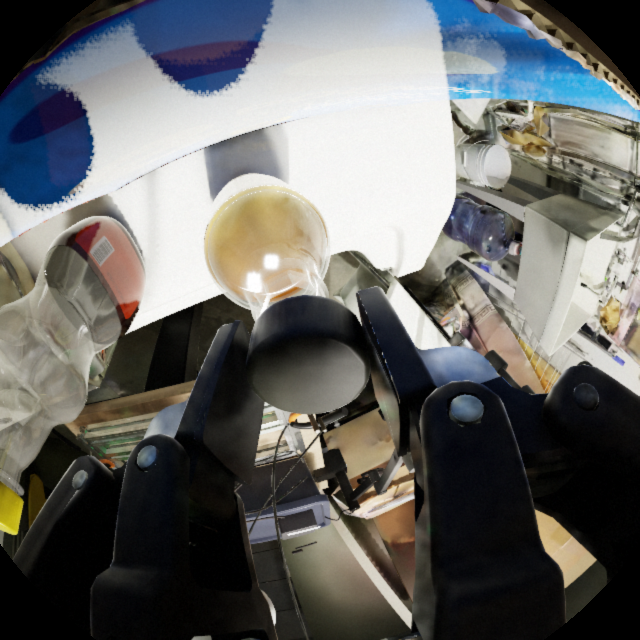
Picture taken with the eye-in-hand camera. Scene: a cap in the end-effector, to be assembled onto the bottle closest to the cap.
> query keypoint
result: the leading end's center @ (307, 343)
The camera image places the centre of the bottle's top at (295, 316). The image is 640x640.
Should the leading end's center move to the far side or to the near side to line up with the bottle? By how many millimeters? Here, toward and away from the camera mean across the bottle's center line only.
Far side, 2.9 mm
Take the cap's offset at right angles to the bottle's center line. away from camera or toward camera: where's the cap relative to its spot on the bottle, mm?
toward camera, 2.9 mm
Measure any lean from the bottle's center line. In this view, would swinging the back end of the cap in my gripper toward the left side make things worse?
Yes
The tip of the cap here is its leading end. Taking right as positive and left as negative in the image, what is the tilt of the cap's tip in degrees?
15°
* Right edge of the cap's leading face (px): (363, 329)
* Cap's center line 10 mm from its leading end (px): (308, 370)
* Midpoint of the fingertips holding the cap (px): (306, 332)
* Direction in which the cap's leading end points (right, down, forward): [-0.04, -0.58, 0.81]
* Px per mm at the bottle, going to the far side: 2.5
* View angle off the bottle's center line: 36°
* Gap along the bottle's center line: 17.1 mm
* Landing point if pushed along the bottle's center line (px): (293, 309)
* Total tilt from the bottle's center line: 15°
